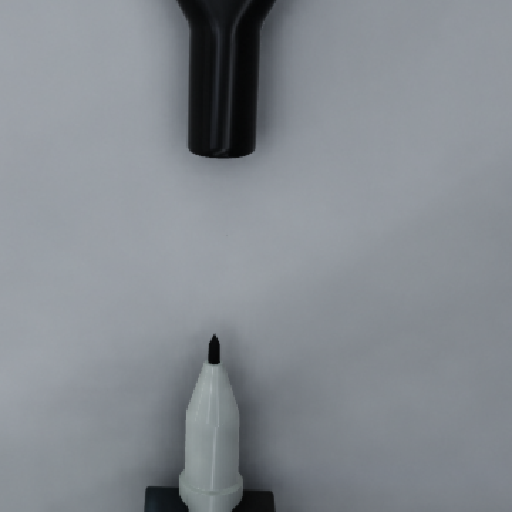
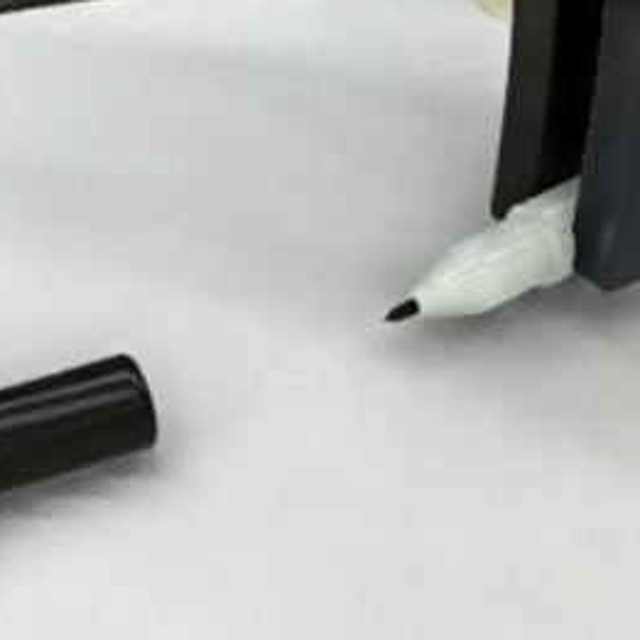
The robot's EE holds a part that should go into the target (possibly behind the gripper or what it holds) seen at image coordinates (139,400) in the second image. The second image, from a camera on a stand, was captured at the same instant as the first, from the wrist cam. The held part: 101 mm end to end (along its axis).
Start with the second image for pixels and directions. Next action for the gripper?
Tilt the part's tail end 6° toward the bottom of the picture and 5° away from the viewer, pivoting on its leading end. Then slide it straight in.
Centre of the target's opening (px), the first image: (221, 149)
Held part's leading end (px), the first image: (214, 332)
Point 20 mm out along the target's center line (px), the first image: (217, 273)
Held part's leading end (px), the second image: (382, 321)
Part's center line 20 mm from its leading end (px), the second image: (502, 261)
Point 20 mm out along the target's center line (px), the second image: (307, 345)
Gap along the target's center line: 30 mm
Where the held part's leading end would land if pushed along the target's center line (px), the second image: (139, 401)
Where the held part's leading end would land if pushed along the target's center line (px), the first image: (220, 148)
